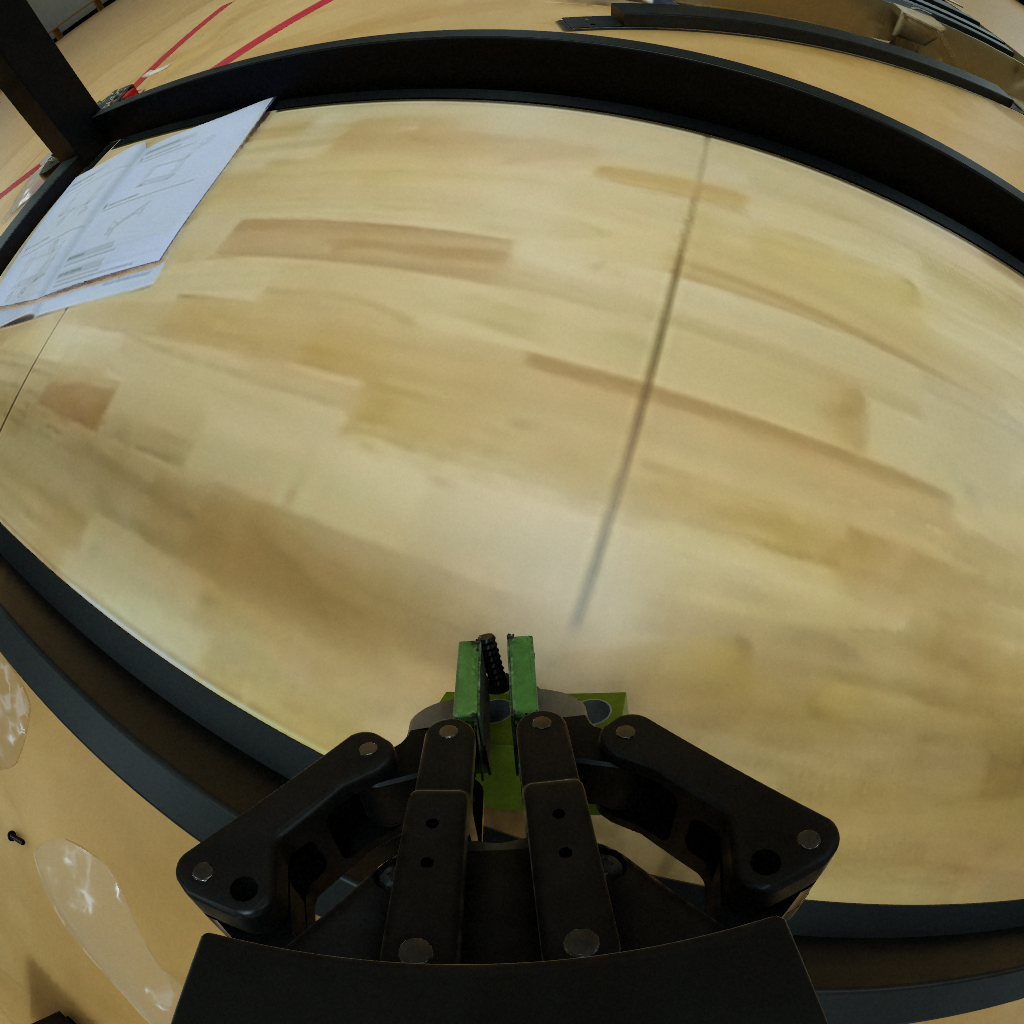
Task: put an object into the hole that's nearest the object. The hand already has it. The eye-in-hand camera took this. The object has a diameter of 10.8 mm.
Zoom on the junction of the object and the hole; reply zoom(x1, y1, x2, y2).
zoom(410, 600, 590, 780)
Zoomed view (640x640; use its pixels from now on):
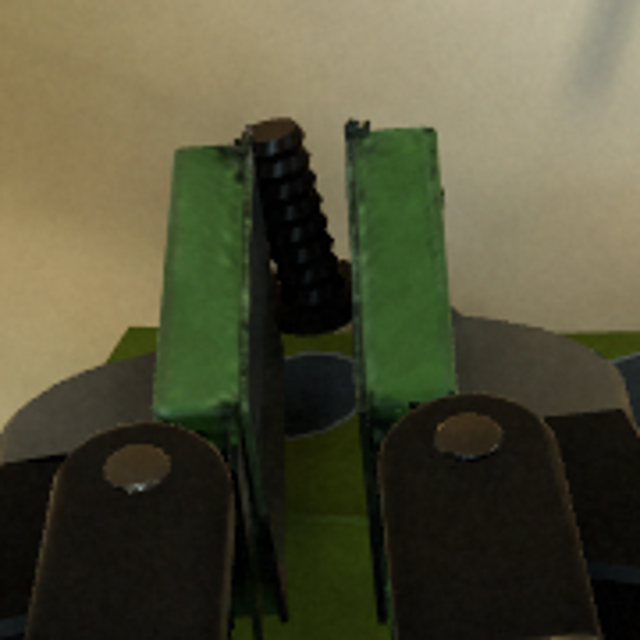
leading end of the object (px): x=322, y=321
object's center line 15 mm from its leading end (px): x=281, y=175
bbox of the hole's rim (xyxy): [236, 355, 365, 435]
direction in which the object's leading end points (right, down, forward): [0.23, 0.96, 0.15]
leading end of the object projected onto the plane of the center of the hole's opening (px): x=347, y=417
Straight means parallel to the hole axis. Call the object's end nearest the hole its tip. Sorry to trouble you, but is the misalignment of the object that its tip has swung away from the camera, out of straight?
No
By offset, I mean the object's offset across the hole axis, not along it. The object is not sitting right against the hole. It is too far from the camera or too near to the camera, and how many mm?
Too near to the camera, by 5.5 mm.
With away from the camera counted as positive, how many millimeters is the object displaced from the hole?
-5.5 mm
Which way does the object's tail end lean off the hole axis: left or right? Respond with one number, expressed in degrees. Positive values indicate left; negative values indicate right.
0.7
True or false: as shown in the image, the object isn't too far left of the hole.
True
